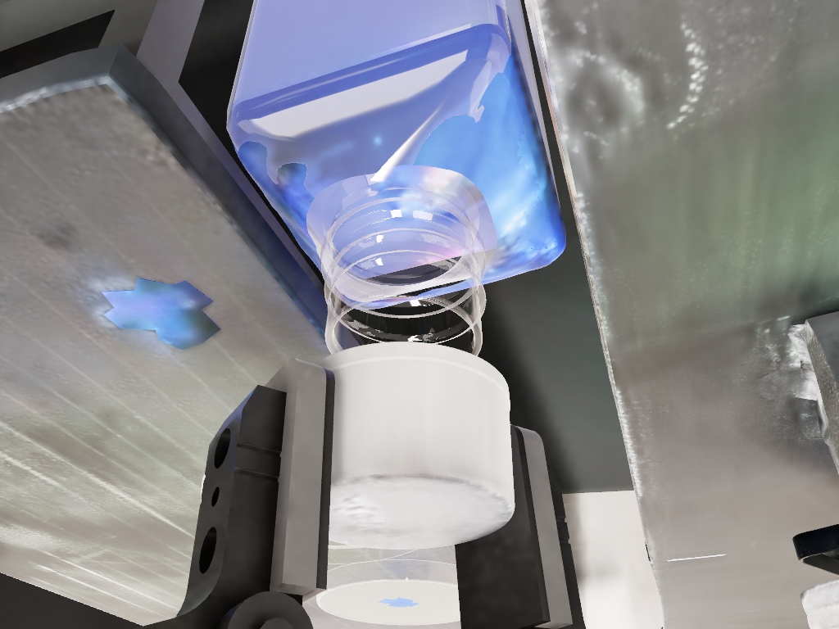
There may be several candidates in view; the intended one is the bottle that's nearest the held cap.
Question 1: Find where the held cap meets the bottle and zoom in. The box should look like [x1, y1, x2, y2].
[160, 90, 600, 530]
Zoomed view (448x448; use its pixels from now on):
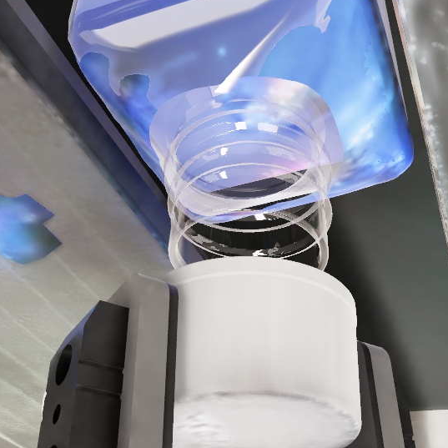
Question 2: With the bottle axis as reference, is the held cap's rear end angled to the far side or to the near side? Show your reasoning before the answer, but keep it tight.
Leading end at [247, 313]
20 mm back along its center line: [246, 416]
If it were straight, that would be at [246, 414]
The difference has a component of 1.5 px to the far side
At about 2.28 px/mm, that's 1.5 / 2.28 = 0.7 mm
Its rear end leans asin(0.7 / 20) = 2° that way, so its leading end points to the near side
Answer: Far side
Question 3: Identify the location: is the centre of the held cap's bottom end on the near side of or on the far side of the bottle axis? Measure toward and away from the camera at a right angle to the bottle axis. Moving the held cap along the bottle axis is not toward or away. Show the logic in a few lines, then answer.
Leading end at [247, 313], bottle at [248, 259]
Gap along the axis ≈ 16.4 mm
Pushed straight on, it lands at [247, 243]
Its miss has a component of 16.6 px to the near side
Scale that way ≈ 2.79 px/mm
Offset = 16.6 / 2.79 = 5.9 mm
Answer: Near side
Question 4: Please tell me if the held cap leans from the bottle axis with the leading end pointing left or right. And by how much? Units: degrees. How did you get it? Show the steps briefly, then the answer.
Leading end at [247, 313]
20 mm back along its center line: [246, 416]
If it were straight, that would be at [246, 414]
The difference has a component of 0.1 px left
At about 5.79 px/mm, that's 0.1 / 5.79 = 0.0 mm
Its rear end leans asin(0.0 / 20) = 0° that way
Answer: 0 degrees
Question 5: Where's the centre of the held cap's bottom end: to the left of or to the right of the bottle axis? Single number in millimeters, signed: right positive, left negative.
-0.2
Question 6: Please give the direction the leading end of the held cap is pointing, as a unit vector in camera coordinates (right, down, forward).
[-0.01, -0.82, 0.57]
